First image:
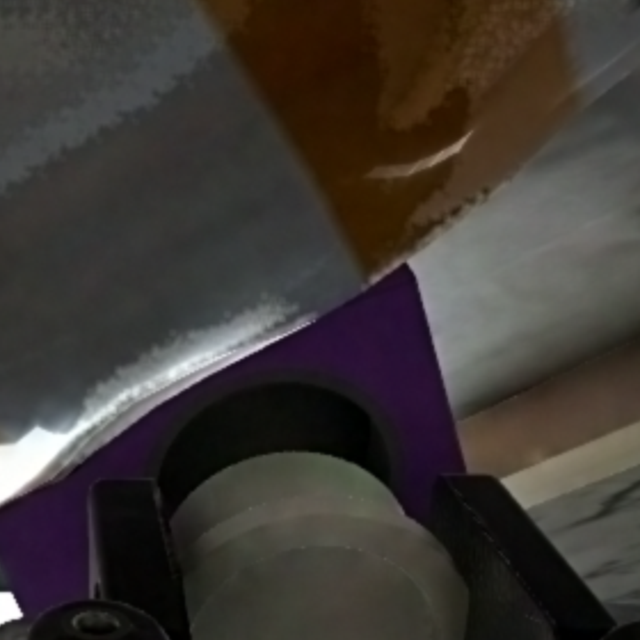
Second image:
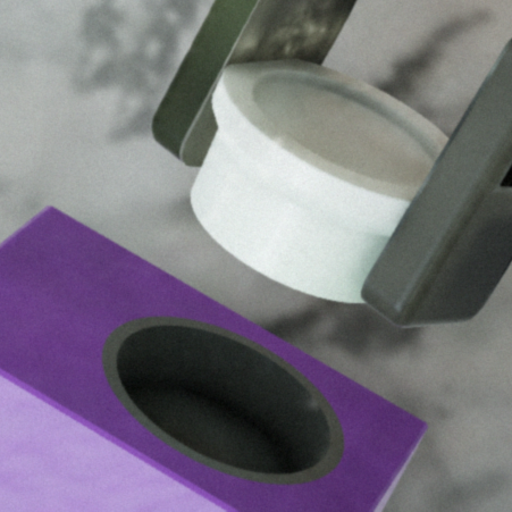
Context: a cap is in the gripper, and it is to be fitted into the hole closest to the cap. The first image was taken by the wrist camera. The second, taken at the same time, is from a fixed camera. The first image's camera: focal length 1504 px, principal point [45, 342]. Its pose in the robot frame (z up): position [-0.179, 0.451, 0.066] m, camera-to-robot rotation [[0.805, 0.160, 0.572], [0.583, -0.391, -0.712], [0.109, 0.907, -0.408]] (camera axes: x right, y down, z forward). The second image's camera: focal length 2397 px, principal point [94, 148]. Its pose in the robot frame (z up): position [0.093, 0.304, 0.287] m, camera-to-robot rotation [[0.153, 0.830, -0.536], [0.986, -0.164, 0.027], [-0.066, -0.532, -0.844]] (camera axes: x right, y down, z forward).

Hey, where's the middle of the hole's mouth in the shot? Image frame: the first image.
[273, 484]

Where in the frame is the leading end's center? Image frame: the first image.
[283, 561]

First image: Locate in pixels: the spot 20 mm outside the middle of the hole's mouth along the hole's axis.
[306, 578]

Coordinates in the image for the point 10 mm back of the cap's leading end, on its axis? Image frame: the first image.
[300, 614]

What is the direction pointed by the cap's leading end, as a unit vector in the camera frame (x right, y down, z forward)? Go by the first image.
[-0.03, -0.44, 0.90]

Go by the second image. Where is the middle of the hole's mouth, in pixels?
[224, 397]

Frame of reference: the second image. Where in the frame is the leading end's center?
[294, 237]

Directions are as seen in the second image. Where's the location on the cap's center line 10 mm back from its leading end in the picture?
[326, 171]

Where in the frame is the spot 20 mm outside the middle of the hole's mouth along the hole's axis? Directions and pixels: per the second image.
[285, 273]

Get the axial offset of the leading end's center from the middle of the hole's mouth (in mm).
22

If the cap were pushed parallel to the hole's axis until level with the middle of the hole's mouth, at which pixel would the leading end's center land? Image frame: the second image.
[226, 374]

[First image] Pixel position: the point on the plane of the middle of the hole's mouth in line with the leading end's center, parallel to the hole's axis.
[249, 455]

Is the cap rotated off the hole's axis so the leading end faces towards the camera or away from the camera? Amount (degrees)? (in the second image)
2 deg towards

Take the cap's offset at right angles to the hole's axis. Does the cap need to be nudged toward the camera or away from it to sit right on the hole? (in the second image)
Toward it

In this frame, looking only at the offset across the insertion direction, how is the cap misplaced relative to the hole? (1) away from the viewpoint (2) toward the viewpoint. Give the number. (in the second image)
1
